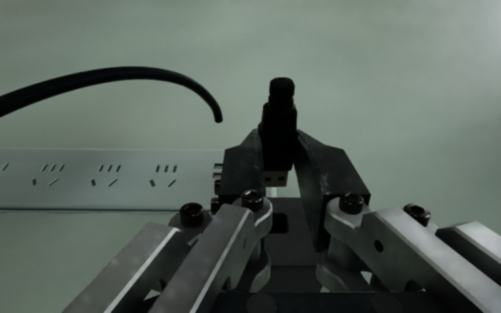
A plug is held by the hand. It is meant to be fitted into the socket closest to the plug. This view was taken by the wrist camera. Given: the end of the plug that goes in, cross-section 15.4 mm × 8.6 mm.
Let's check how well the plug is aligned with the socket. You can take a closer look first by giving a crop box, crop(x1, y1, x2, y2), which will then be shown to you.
crop(160, 80, 350, 270)
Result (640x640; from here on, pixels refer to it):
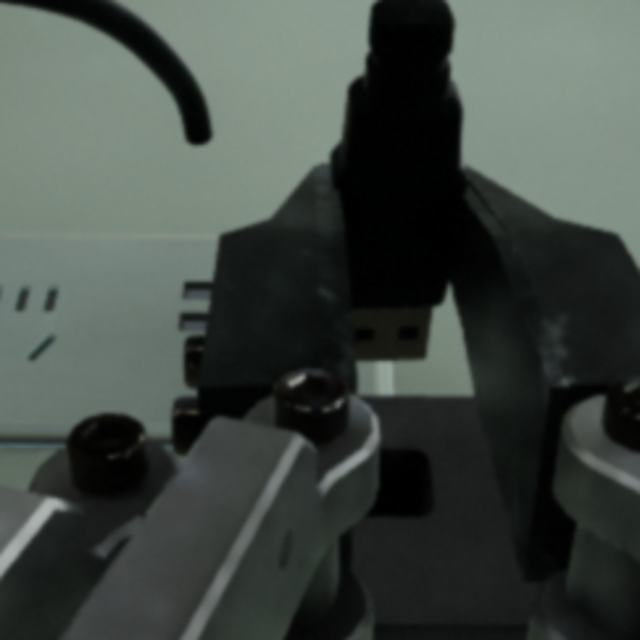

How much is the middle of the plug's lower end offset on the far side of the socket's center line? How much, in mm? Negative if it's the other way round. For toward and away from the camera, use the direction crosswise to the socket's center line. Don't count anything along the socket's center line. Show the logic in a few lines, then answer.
Bottom at (381, 349), socket at (369, 481)
Gap along the axis ≈ 17.9 mm
Pushed straight in, it lands at (374, 426)
Its miss has a component of 56.0 px away from the camera
Scale that way ≈ 5.58 px/mm
Offset = 56.0 / 5.58 = 10.0 mm
Final answer: +10.0

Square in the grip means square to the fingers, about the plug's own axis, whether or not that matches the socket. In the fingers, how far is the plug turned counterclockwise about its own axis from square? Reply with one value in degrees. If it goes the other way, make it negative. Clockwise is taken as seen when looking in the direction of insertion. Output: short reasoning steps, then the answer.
Across its bottom, its midline runs from (339, 350) to (424, 347)
Square in the fingers, that would run from (339, 349) to (424, 349)
So it's rolled about 2° counterclockwise
Final answer: +2

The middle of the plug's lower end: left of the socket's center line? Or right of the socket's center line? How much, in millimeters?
0.1 mm right

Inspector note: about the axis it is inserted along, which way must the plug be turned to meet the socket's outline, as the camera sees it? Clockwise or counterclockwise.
clockwise

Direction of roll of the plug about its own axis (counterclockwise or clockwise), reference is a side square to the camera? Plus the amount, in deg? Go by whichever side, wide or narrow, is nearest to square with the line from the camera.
10 degrees counterclockwise

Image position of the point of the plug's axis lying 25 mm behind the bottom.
(394, 216)

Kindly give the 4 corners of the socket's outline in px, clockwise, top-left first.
(305, 448), (428, 449), (435, 517), (305, 516)

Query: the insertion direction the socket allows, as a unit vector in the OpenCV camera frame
[-0.01, 0.72, 0.70]

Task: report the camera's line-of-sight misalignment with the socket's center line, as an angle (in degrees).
34
